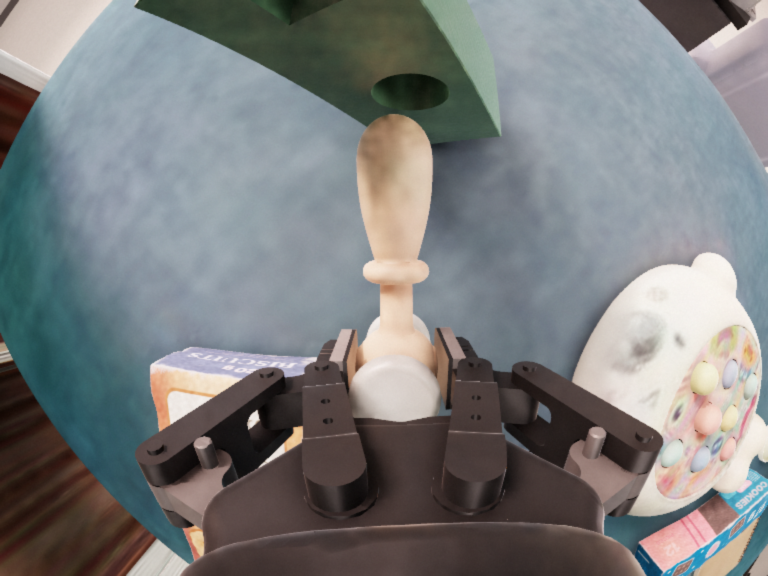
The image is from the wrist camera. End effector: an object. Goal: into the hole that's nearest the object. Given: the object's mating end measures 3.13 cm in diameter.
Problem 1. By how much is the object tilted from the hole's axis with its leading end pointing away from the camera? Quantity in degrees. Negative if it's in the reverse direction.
-8

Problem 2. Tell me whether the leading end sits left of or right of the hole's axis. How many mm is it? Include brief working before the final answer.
Leading end at [393, 115], hole at [410, 93]
Gap along the axis ≈ 9.4 mm
Pushed straight in, it lands at [393, 96]
Its miss has a component of 16.8 px left
Scale that way ≈ 2.37 px/mm
Offset = 16.8 / 2.37 = 7.1 mm
=> Left, 7.1 mm

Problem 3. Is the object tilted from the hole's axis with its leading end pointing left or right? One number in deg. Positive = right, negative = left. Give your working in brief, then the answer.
Leading end at [393, 115]
50 mm back along its center line: [395, 232]
If it were straight, that would be at [392, 231]
The difference has a component of 2.5 px right
At about 2.47 px/mm, that's 2.5 / 2.47 = 1.0 mm
Its rear end leans asin(1.0 / 50) = 1° that way, so its leading end points left
=> -1

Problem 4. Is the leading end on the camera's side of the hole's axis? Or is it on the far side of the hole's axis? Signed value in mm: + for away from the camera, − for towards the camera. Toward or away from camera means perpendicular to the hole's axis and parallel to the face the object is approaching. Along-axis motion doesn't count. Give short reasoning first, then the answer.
Leading end at [393, 115], hole at [410, 93]
Gap along the axis ≈ 9.4 mm
Pushed straight in, it lands at [393, 96]
Its miss has a component of 3.2 px away from the camera
Scale that way ≈ 1.1 px/mm
Offset = 3.2 / 1.1 = 2.9 mm
=> 2.9
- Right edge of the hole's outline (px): [449, 95]
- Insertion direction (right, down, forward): [0.01, -1.00, -0.05]
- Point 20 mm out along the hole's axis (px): [410, 135]
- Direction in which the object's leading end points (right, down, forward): [-0.01, -0.98, -0.19]
